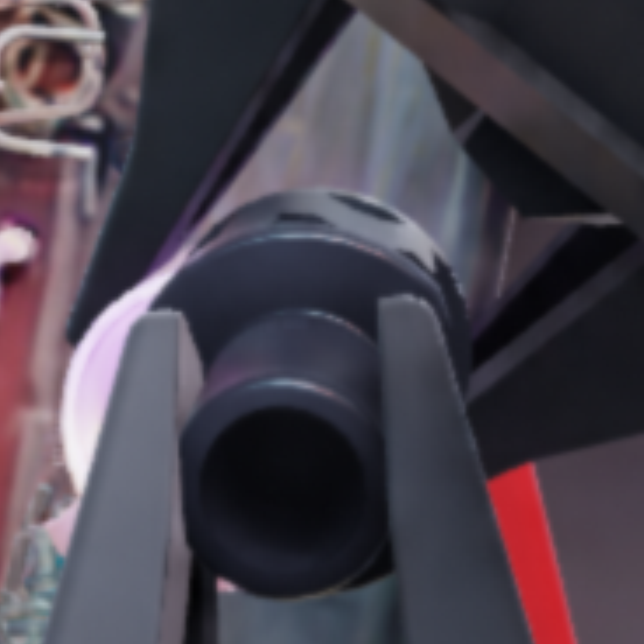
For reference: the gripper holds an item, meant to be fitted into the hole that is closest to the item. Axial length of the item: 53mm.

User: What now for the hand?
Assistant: Swing the item's back end 3° up in the image, pivoting on its leading end. Shift the item 10 mm left and 10 mm down in the image. Then guide it straight in.
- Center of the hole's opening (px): (219, 427)
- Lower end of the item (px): (316, 338)
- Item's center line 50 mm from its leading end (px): (284, 478)
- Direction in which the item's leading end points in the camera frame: [0.11, -0.02, 0.99]
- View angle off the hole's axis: 11°
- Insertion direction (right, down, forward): [0.11, 0.03, 0.99]
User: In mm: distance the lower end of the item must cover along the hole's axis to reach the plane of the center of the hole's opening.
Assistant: Can't tell exactly when looking along the axis: probably 1 to 21 mm. A look from the side would help.
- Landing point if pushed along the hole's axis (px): (321, 324)
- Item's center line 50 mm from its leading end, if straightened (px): (282, 437)
